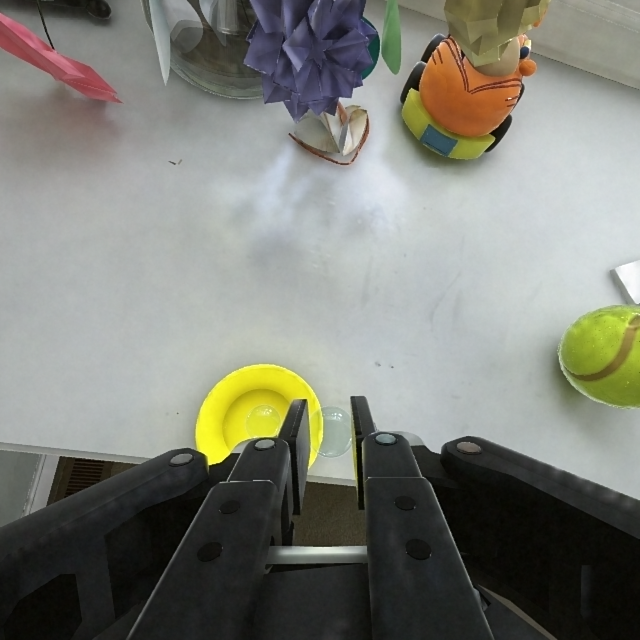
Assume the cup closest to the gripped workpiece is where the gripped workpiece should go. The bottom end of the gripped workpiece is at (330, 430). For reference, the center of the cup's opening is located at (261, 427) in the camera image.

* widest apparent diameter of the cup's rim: 126 px
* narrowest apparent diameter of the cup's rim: 116 px
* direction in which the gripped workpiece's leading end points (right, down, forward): [0.06, 0.16, 0.99]
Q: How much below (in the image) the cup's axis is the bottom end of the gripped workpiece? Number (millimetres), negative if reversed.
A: 0.5
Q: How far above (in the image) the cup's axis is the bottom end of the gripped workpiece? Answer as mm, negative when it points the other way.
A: -0.5
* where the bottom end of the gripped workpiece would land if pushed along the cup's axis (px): (315, 427)
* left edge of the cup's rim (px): (200, 427)
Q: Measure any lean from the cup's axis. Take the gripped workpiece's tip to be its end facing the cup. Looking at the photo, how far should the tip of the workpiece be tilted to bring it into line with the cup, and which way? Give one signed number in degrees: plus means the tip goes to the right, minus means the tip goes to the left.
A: -15°
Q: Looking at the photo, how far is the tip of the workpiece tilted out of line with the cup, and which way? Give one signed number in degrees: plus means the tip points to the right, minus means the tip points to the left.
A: 15°
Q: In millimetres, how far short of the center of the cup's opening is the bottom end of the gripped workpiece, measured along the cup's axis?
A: Can't tell exactly from nearly end-on: roughly 16 to 33 mm. A side view would help.
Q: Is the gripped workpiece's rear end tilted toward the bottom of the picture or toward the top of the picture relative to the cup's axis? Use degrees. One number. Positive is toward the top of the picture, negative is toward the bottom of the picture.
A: -7
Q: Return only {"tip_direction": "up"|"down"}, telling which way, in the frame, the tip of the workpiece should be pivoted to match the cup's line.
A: {"tip_direction": "down"}
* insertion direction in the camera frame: [-0.20, 0.27, 0.94]
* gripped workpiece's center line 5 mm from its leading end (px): (330, 432)
